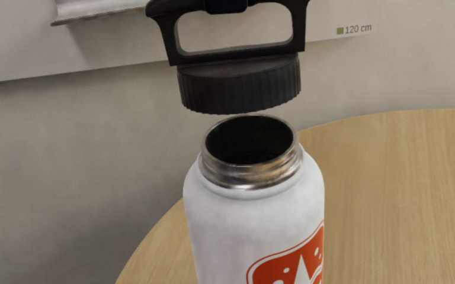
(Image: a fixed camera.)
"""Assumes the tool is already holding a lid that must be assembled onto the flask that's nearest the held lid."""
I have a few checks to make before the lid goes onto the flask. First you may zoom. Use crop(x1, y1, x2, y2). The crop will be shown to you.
crop(140, 20, 350, 230)
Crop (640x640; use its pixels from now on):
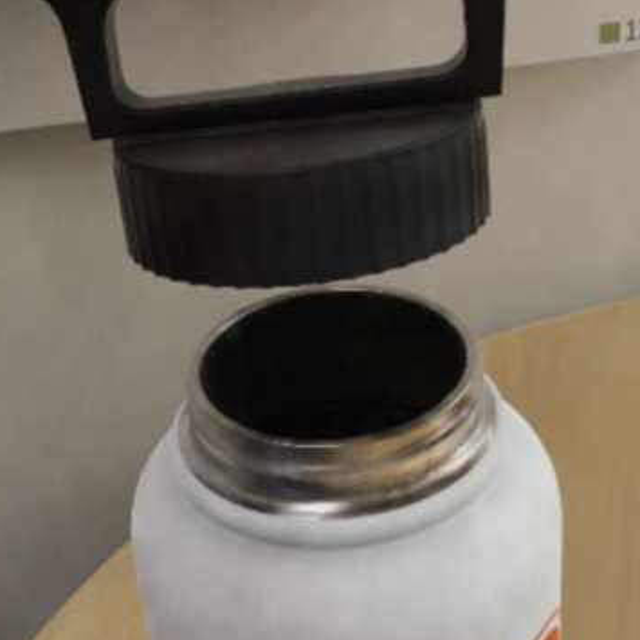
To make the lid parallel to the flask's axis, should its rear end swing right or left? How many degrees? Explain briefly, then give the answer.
Bottom at (308, 225)
30 mm back along its center line: (289, 66)
If it were straight, that would be at (295, 76)
The difference has a component of 5.2 px left
At about 5.6 px/mm, that's 5.2 / 5.6 = 0.9 mm
Its rear end leans asin(0.9 / 30) = 2° that way, so its bottom points right
Answer: 2° right
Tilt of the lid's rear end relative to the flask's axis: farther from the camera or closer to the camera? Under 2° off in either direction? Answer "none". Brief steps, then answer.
If it were straight, the lid would be seen about 61° from end-on
It's seen about 72° from end-on
Its rear end leans 72 - 61 = 11° farther from the camera, so its bottom points closer to the camera
Answer: farther
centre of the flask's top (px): (331, 358)
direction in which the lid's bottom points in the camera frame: [0.12, 0.92, 0.38]
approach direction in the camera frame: [0.09, 0.82, 0.56]
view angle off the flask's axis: 56°
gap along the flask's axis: 29.9 mm
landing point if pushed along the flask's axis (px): (319, 357)
